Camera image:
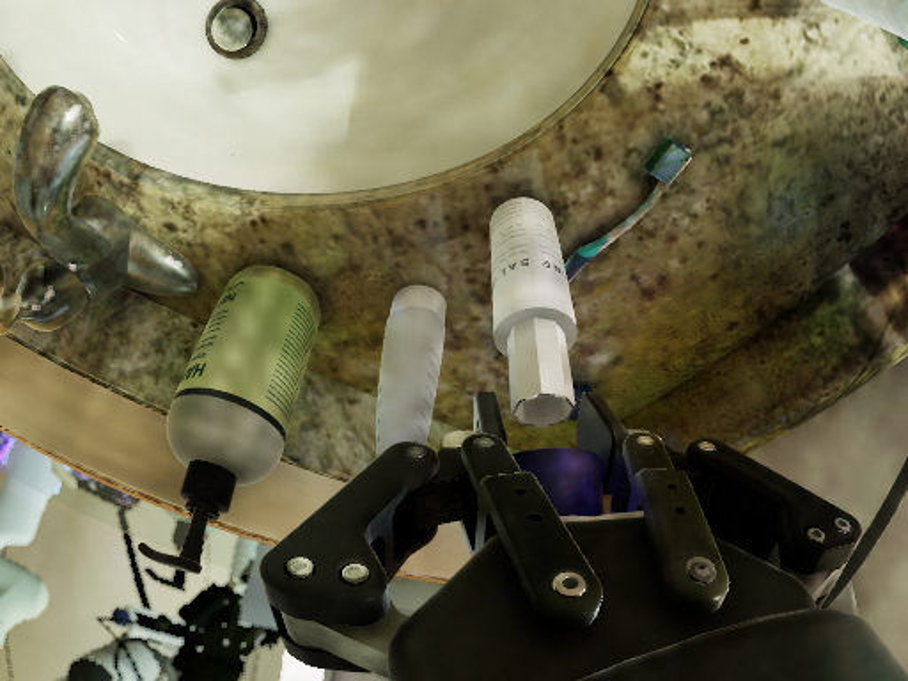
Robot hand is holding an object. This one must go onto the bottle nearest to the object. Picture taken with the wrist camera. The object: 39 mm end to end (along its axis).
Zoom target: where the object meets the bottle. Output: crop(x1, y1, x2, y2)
crop(440, 330, 630, 520)
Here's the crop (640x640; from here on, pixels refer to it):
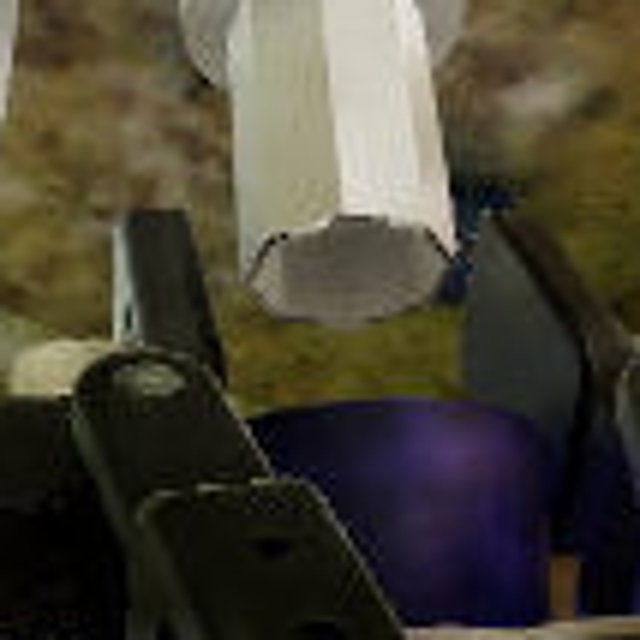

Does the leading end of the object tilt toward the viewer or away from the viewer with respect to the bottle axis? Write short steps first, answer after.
If it were straight, the object would be seen about 64° from end-on
It's seen about 74° from end-on
Its rear end leans 74 - 64 = 10° away from the viewer, so its leading end points toward the viewer
=> Toward

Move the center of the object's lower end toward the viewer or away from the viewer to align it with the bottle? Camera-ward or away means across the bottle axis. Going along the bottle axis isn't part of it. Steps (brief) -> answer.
Leading end at (362, 451), bottle at (350, 274)
Gap along the axis ≈ 23.2 mm
Pushed straight on, it lands at (345, 256)
Its miss has a component of 18.4 px toward the viewer
Scale that way ≈ 4.99 px/mm
Offset = 18.4 / 4.99 = 3.7 mm
=> Away
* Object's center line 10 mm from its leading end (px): (367, 550)
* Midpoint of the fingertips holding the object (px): (325, 284)
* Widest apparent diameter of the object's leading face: 358 px
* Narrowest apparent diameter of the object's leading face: 98 px
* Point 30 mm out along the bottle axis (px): (371, 529)
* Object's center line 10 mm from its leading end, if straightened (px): (369, 544)
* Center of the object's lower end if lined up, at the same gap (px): (366, 467)
